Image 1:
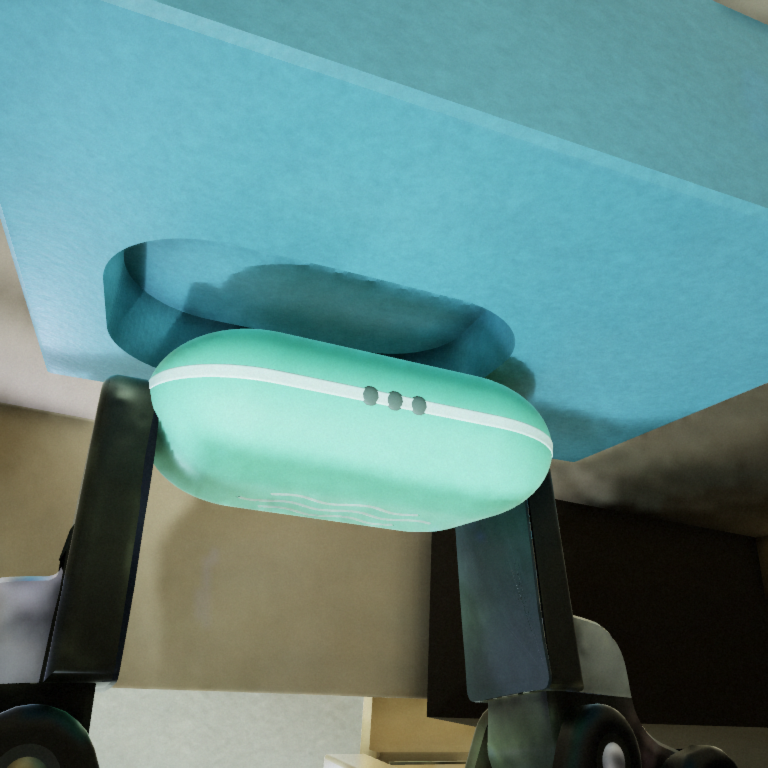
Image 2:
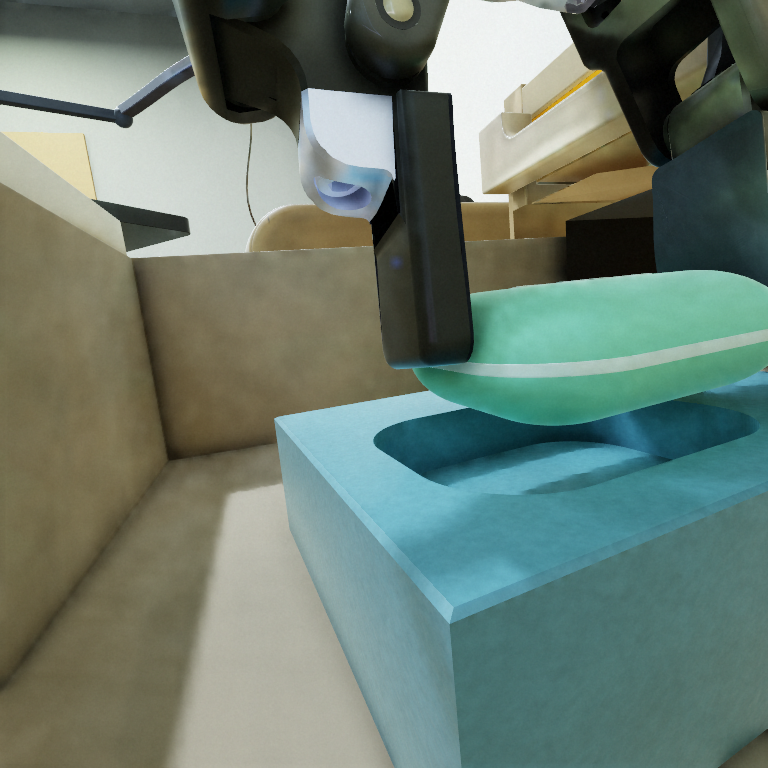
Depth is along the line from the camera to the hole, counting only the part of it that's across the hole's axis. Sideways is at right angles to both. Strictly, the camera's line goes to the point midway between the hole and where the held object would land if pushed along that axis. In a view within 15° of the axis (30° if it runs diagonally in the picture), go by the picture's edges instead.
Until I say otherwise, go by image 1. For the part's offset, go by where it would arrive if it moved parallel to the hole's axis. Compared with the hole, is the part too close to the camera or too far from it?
Too far

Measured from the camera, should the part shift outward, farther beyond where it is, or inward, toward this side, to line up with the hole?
Inward

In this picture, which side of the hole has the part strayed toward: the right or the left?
It has strayed toward the right.
